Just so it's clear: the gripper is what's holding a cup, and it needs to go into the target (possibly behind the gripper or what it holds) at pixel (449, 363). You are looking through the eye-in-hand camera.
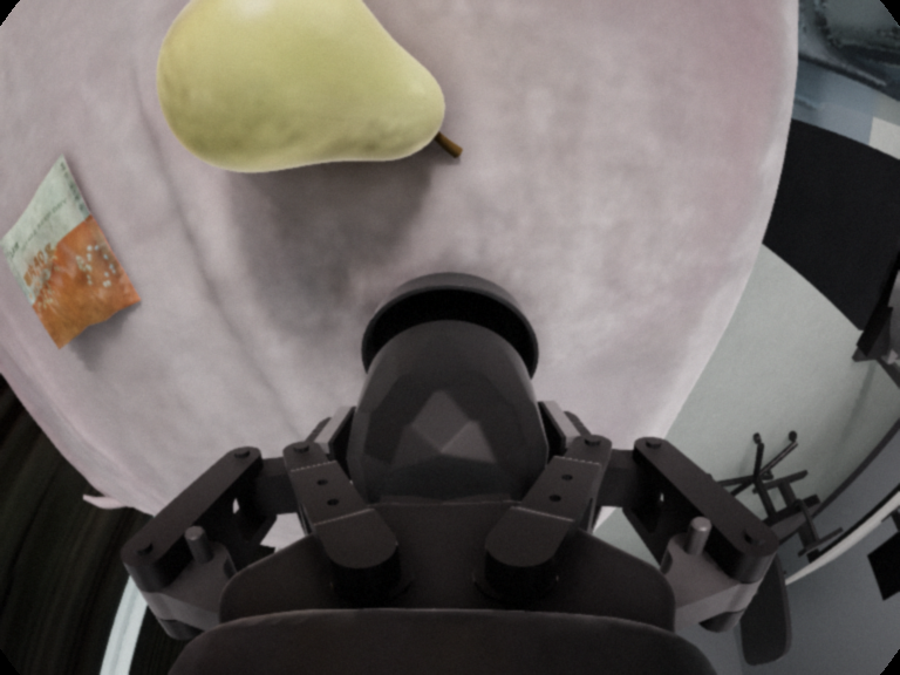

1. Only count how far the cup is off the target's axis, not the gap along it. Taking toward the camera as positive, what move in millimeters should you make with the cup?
9.0 mm

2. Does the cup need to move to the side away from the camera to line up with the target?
No

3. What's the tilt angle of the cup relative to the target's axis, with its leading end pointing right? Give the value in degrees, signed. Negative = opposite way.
-1

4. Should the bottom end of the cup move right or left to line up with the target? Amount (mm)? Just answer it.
Right, 0.2 mm

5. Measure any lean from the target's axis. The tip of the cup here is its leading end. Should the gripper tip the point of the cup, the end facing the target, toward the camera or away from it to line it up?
Toward the camera

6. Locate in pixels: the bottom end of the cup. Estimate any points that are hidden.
[447, 399]

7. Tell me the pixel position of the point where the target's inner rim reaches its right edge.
[533, 365]

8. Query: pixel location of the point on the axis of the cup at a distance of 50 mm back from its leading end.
[447, 475]

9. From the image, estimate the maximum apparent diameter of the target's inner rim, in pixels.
168 px

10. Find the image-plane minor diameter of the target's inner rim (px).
127 px

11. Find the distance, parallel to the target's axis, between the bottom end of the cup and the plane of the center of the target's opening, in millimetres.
14.4 mm

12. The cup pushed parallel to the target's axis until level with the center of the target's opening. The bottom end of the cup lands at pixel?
[448, 377]
